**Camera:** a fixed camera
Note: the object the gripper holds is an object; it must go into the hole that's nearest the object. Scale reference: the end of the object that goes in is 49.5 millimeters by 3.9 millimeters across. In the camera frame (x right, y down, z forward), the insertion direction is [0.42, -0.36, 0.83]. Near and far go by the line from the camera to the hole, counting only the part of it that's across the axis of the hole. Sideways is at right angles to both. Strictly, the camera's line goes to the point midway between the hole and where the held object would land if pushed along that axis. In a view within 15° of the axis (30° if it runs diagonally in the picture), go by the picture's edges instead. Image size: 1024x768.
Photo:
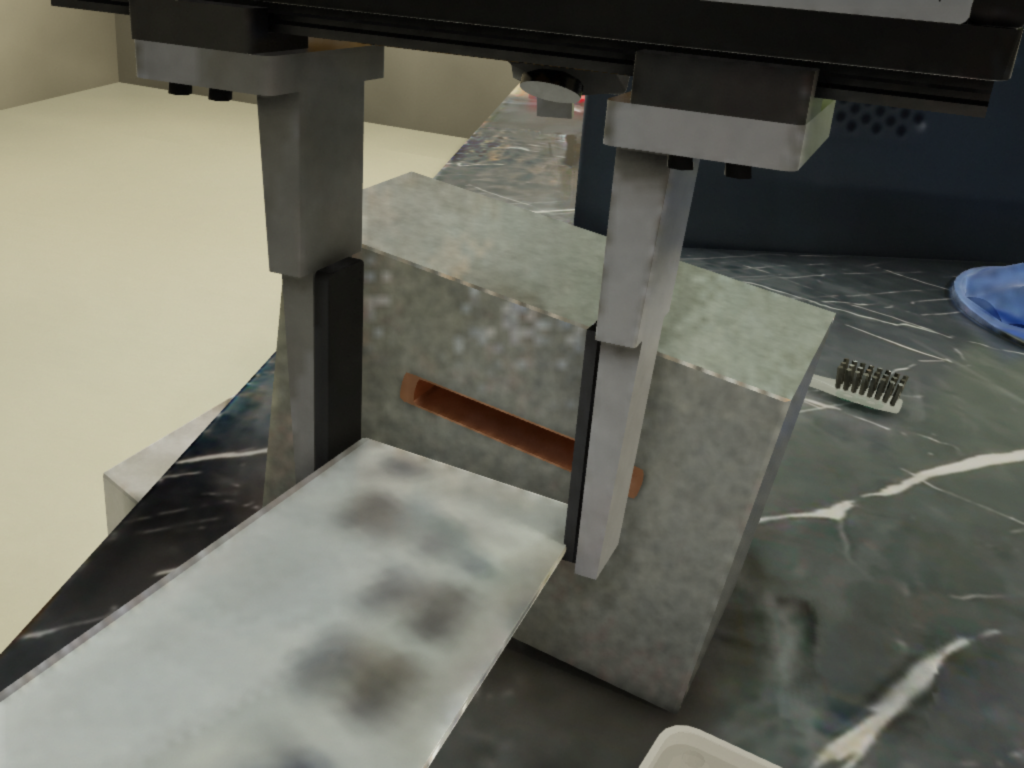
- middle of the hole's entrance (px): (516, 432)
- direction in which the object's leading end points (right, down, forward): [0.35, -0.30, 0.89]
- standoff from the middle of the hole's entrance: 28.3 mm

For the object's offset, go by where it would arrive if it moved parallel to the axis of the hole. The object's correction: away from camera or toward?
Away from the camera.
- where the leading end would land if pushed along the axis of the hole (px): (529, 422)
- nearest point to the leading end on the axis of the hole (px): (458, 488)
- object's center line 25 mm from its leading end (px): (417, 531)

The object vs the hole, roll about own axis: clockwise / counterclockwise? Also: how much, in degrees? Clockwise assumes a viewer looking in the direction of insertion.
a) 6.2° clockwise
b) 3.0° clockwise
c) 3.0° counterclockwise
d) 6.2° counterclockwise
c

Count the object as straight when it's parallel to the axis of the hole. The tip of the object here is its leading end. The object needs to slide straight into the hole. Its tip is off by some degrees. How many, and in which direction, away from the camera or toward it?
6.2 degrees, away from the camera.

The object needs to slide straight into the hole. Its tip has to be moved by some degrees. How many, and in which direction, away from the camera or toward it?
6.2 degrees, toward the camera.
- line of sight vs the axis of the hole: 35.0°
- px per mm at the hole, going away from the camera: 3.7
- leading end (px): (471, 477)
